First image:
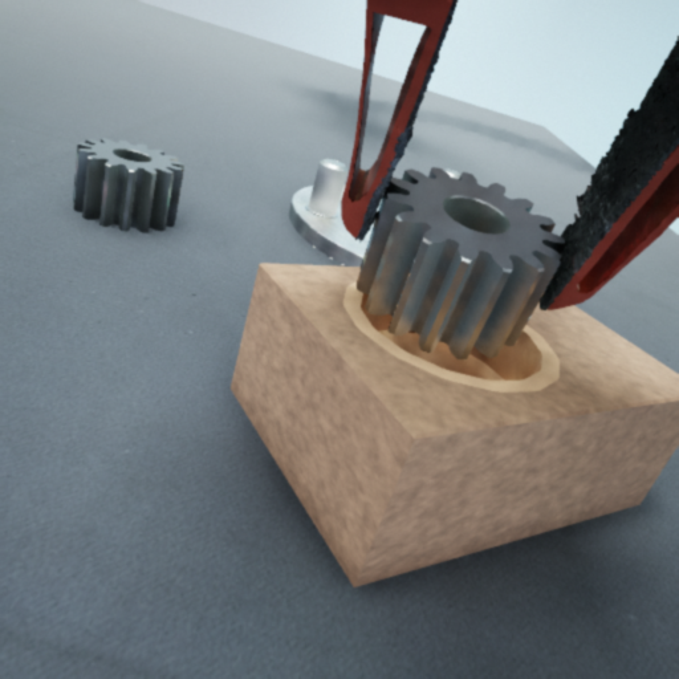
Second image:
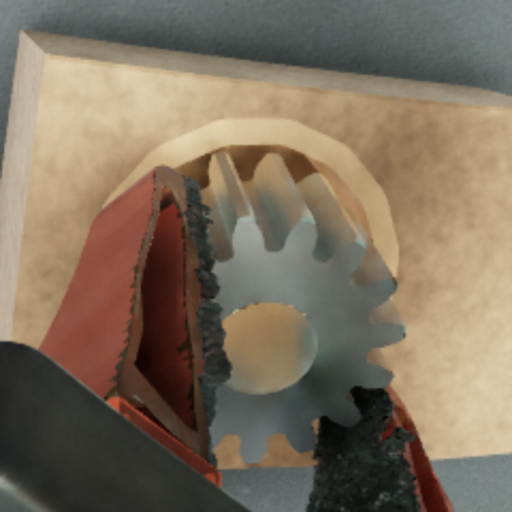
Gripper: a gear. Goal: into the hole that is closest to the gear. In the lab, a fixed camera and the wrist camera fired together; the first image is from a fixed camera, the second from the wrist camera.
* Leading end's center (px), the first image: (438, 301)
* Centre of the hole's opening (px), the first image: (451, 326)
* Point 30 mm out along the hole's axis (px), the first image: (496, 215)
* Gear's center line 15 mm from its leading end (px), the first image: (459, 252)
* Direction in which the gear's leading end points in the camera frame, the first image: [-0.24, 0.74, 0.63]
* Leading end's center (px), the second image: (236, 269)
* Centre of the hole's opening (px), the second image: (247, 279)
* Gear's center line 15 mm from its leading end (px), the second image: (251, 313)
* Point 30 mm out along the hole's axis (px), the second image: (312, 342)
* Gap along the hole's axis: 5.4 mm
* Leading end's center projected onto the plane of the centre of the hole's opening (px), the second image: (226, 259)
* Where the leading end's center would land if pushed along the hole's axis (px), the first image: (431, 320)

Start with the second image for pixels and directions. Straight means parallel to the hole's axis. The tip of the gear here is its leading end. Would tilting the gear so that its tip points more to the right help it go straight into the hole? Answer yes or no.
no

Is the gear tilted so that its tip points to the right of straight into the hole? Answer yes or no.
yes

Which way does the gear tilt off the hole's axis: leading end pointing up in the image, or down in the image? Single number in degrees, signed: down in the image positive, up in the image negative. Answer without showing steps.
-9

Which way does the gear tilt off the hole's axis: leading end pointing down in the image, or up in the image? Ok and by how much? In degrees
9° up

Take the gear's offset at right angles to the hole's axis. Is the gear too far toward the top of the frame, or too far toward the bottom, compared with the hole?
Too far toward the top

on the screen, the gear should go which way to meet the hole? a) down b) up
a
